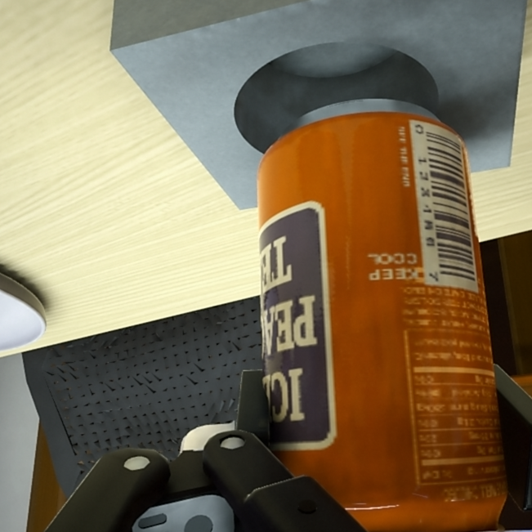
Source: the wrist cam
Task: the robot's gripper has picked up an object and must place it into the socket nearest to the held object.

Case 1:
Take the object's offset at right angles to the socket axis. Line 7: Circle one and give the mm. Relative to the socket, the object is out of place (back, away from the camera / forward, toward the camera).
Forward, toward the camera, 1.0 mm

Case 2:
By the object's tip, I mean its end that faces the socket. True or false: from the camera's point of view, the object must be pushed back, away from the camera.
True

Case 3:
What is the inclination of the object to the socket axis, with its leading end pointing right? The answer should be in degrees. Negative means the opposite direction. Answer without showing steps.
-0.2

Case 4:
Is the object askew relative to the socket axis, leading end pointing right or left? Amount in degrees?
0.2° left

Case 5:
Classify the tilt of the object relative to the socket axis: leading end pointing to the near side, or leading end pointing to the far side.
Near side

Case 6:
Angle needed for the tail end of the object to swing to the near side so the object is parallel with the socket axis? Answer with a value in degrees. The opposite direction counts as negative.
5.4
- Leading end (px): (358, 143)
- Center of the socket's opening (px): (334, 114)
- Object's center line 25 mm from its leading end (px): (364, 226)
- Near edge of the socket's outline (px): (328, 42)
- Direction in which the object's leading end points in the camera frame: [-0.04, -0.97, 0.23]
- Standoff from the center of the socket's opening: 10.8 mm
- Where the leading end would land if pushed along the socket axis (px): (356, 110)
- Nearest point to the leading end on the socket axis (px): (336, 147)
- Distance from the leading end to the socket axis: 6.3 mm
